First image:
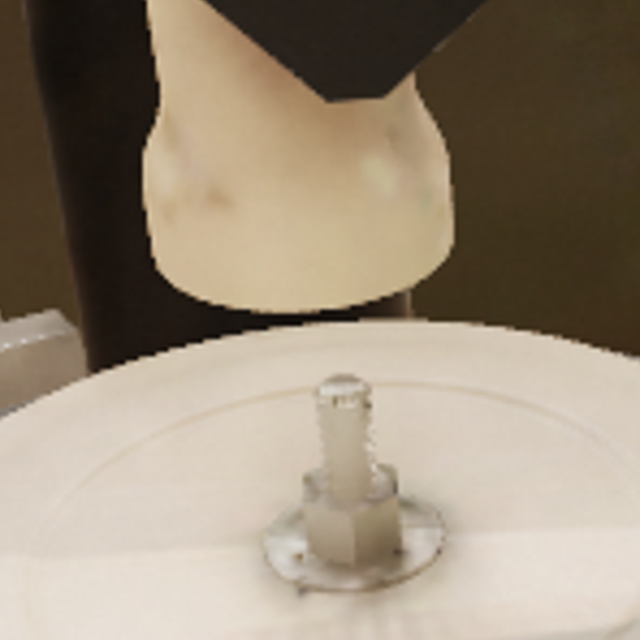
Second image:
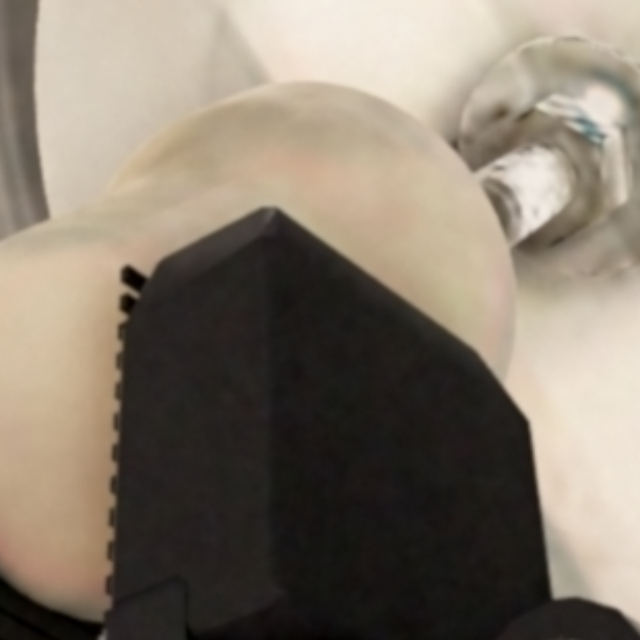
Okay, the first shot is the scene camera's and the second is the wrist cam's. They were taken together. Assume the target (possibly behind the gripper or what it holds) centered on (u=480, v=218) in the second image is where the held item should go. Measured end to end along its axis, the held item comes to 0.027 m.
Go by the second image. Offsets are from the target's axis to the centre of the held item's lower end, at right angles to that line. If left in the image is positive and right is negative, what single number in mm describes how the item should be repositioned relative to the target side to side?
-3.2 mm
